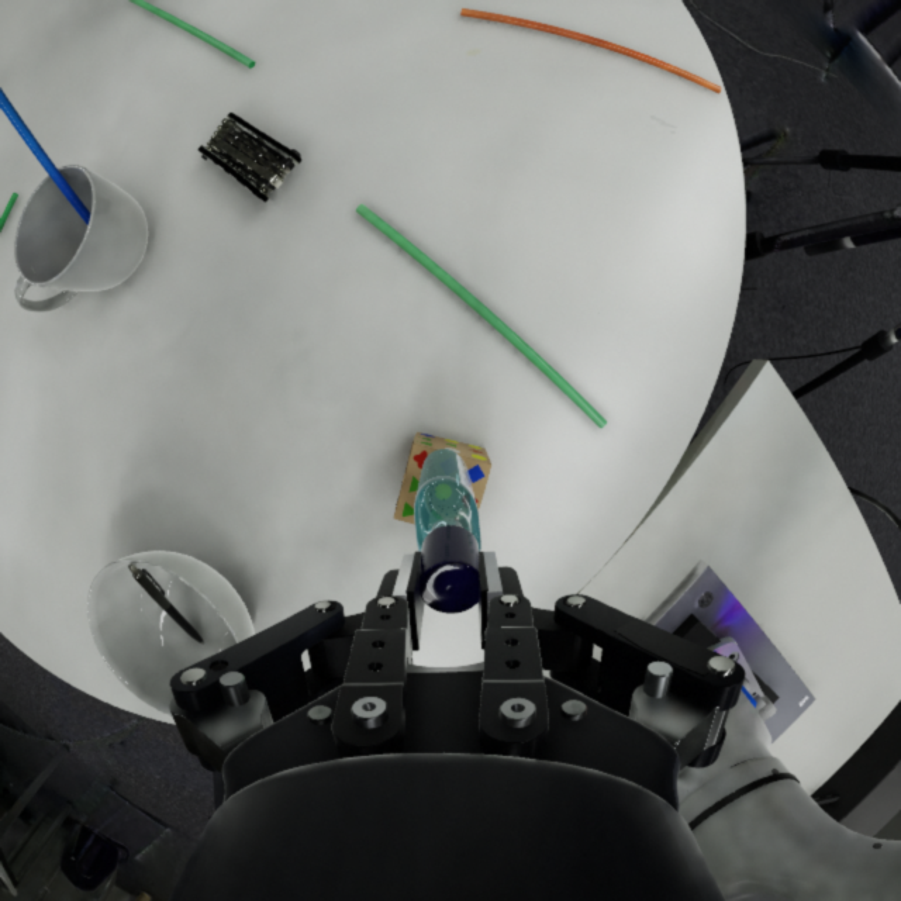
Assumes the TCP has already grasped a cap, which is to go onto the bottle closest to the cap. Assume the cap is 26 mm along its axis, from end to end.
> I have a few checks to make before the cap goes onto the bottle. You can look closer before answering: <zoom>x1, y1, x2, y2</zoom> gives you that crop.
<zoom>340, 450, 510, 620</zoom>
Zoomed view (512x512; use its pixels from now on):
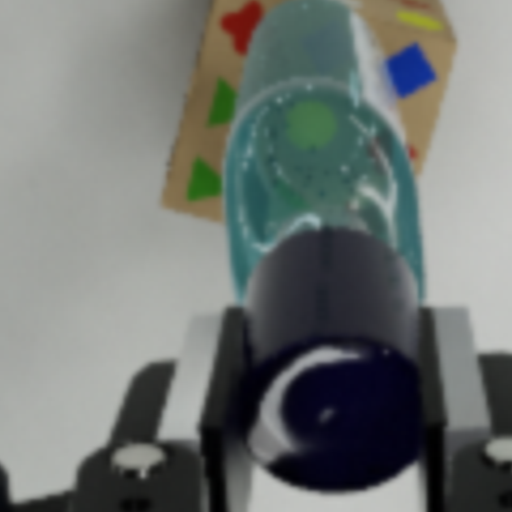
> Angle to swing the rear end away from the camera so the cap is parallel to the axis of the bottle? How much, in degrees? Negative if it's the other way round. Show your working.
Leading end at (331, 300)
20 mm back along its center line: (335, 388)
If it were straight, that would be at (335, 365)
The difference has a component of 24.3 px away from the camera
At about 7.59 px/mm, that's 24.3 / 7.59 = 3.2 mm
Its rear end leans asin(3.2 / 20) = 9° that way, so its leading end points toward the camera
Answer: -9
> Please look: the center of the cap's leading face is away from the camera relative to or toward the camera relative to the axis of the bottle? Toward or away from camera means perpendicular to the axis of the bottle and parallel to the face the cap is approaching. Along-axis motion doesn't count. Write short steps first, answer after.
Leading end at (331, 300), bottle at (321, 250)
Gap along the axis ≈ 31.6 mm
Pushed straight on, it lands at (327, 220)
Its miss has a component of 29.9 px toward the camera
Scale that way ≈ 6.16 px/mm
Offset = 29.9 / 6.16 = 4.9 mm
Answer: Toward
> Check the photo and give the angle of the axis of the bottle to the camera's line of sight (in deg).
21 degrees
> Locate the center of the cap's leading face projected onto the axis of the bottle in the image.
(324, 334)
